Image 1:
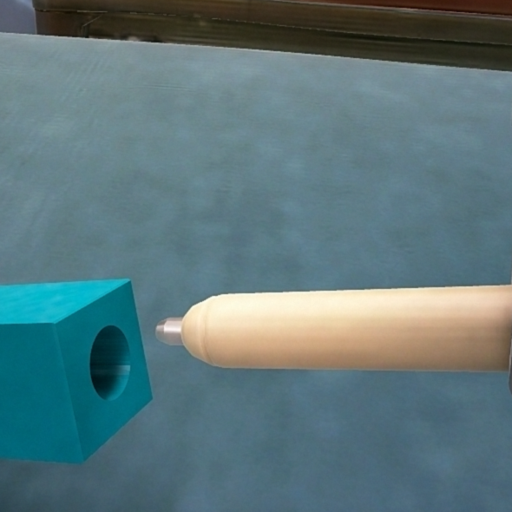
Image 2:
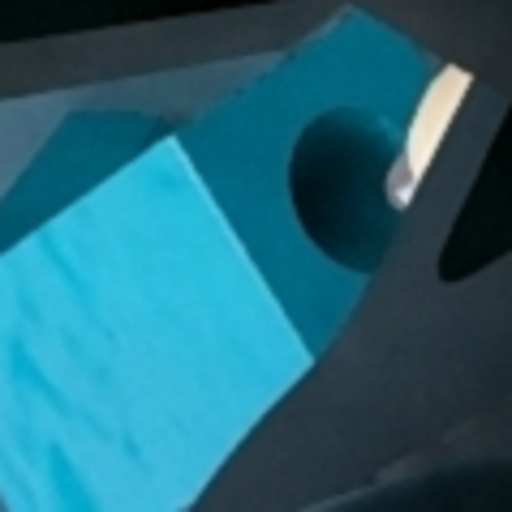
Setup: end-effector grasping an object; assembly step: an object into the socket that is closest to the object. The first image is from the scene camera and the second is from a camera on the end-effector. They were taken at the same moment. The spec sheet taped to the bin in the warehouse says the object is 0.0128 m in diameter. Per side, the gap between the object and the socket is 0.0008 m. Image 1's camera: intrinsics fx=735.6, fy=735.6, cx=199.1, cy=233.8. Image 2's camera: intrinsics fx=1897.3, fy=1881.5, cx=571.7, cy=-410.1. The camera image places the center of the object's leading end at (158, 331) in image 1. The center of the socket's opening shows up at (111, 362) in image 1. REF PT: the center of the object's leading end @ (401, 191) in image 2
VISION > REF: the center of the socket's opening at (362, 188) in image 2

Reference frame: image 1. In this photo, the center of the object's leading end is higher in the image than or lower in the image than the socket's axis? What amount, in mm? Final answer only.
5.7 mm higher
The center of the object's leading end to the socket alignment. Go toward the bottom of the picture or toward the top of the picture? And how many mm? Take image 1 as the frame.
5.7 mm down
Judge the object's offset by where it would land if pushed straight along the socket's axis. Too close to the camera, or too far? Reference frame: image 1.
Too close.
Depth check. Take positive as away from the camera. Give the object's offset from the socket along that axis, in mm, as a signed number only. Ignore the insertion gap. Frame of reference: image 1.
-3.4
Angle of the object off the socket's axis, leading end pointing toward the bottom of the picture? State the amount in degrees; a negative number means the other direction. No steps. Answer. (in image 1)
-1
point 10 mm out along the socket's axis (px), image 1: (156, 362)
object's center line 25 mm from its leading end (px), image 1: (288, 330)
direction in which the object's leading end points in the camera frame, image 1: [-0.90, 0.06, 0.44]
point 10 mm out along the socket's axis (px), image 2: (428, 148)
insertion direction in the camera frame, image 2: [-0.60, 0.52, 0.60]
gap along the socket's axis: 12.4 mm
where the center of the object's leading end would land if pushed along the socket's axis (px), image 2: (318, 240)
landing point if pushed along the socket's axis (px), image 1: (101, 332)
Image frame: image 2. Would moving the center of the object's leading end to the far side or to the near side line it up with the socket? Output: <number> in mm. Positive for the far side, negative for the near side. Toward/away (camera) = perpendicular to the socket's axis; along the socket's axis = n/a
6.4
